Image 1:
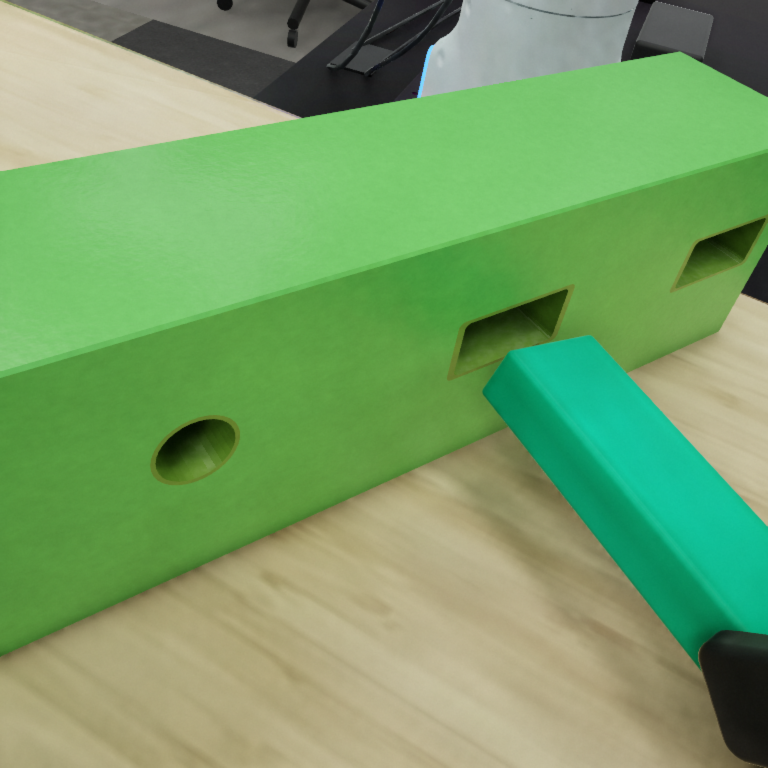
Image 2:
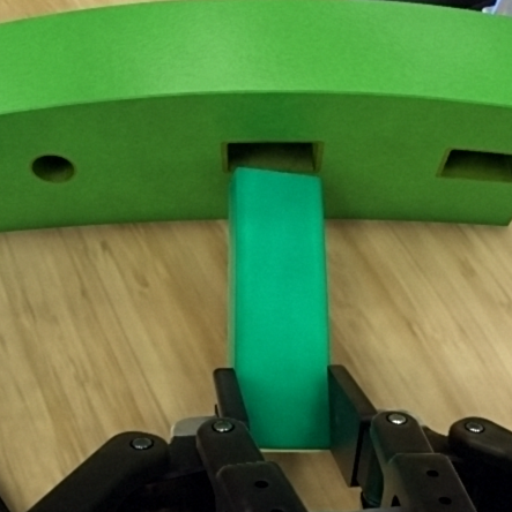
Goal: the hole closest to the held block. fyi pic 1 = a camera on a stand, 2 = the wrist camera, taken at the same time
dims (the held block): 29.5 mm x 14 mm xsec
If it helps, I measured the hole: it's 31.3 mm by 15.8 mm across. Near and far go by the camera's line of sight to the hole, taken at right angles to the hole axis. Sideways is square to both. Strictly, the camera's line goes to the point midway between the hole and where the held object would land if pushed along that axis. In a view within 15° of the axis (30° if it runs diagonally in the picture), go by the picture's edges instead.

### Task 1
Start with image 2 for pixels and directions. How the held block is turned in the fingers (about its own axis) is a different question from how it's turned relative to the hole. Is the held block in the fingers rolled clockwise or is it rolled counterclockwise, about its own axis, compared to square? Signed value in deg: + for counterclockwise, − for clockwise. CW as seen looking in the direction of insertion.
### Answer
-6
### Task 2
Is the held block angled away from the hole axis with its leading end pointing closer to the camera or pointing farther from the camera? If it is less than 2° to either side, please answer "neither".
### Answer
closer
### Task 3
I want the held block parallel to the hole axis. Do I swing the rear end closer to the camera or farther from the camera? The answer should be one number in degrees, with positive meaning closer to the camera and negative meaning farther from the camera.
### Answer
8
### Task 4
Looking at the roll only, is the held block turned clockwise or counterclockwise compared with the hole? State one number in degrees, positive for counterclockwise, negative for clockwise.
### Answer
-13
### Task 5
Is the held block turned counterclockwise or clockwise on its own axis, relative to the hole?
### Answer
clockwise
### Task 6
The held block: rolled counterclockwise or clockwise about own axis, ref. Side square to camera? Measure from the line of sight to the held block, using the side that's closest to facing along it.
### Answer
clockwise
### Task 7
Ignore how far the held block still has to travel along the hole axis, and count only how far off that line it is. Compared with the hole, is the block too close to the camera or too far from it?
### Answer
Too far
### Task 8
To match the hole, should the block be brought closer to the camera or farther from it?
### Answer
Closer
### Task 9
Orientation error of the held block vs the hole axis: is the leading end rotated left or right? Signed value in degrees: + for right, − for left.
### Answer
1
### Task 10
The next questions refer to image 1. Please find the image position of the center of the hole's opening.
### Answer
(511, 331)
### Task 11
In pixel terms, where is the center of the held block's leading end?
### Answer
(536, 361)
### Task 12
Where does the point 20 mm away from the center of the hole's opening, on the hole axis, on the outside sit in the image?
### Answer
(569, 386)
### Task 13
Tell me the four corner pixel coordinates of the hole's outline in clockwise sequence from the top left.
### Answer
(466, 324), (569, 287), (551, 338), (452, 376)
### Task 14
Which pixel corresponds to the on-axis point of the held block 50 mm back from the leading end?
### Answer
(688, 539)
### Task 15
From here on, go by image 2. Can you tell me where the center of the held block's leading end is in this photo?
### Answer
(274, 180)
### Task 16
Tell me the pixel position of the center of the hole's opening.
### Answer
(272, 157)
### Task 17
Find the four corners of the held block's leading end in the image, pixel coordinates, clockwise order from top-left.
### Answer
(235, 165), (321, 176), (309, 195), (227, 185)
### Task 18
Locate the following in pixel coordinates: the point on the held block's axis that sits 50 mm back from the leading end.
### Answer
(277, 320)
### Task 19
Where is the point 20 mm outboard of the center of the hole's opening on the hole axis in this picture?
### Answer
(274, 203)
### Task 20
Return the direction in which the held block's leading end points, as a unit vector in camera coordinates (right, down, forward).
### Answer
[0.02, -0.98, 0.18]
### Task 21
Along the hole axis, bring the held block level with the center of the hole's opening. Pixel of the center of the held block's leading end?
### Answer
(273, 160)
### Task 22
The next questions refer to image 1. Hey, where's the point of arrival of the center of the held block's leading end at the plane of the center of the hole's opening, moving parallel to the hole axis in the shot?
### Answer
(511, 337)
